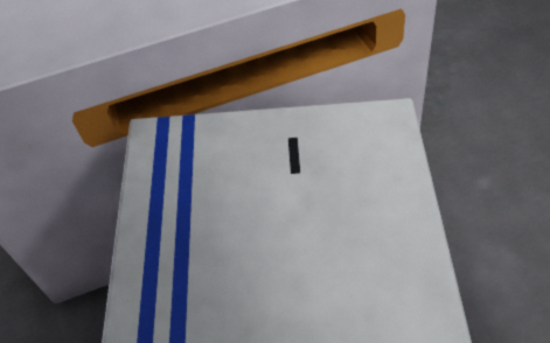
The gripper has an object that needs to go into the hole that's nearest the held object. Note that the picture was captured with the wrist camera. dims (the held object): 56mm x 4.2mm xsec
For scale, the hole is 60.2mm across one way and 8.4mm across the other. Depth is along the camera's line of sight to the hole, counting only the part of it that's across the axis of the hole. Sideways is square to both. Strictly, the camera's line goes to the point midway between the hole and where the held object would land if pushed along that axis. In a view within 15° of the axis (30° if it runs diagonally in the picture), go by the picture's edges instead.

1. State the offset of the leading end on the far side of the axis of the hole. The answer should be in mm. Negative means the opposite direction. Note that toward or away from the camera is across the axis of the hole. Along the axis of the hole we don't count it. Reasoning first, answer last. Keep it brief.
Leading end at (270, 112), hole at (248, 77)
Gap along the axis ≈ 12.3 mm
Pushed straight in, it lands at (251, 76)
Its miss has a component of 0.8 px farther from the camera
Scale that way ≈ 3.55 px/mm
Offset = 0.8 / 3.55 = 0.2 mm
So: +0.2
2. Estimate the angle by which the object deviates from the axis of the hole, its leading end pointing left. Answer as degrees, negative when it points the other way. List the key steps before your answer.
Leading end at (270, 112)
30 mm back along its center line: (278, 251)
If it were straight, that would be at (331, 227)
The difference has a component of 59.4 px left
At about 5.99 px/mm, that's 59.4 / 5.99 = 9.9 mm
Its rear end leans asin(9.9 / 30) = 19° that way, so its leading end points right
So: -19
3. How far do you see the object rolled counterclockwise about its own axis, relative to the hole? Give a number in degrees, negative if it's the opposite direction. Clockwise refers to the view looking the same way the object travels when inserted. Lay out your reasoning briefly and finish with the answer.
Across its leading end, its midline runs from (135, 122) to (407, 102)
Matched to the hole, that would run from (136, 124) to (407, 100)
So it's rolled about 1° clockwise
So: -1
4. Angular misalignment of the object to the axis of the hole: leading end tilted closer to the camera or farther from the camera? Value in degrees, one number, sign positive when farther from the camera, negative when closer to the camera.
-4
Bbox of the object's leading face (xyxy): [132, 95, 408, 129]
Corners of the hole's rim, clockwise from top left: (104, 106), (376, 20), (375, 51), (118, 135)
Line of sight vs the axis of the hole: 41 degrees
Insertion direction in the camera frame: [-0.34, -0.68, 0.65]
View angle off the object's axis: 52 degrees
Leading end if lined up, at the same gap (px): (267, 113)
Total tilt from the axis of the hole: 20 degrees
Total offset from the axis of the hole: 0.6 mm
